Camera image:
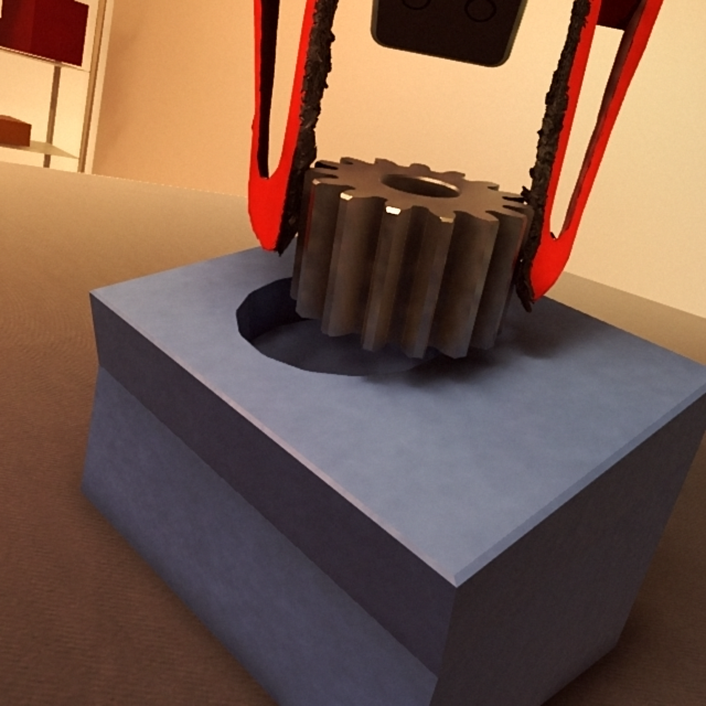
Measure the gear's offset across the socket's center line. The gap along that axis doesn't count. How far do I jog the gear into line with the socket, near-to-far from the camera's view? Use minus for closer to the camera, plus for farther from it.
+2.4 mm

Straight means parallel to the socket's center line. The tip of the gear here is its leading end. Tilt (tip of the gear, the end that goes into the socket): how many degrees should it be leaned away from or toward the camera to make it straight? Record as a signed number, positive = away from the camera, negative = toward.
4.6°

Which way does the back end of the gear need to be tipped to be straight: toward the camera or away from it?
The back end needs to be tipped toward the camera.

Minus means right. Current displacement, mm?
-10.2 mm

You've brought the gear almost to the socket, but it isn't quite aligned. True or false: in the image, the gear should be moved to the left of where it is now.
True

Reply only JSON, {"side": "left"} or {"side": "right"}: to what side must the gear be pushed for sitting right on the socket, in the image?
{"side": "left"}

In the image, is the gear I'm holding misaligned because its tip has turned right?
No
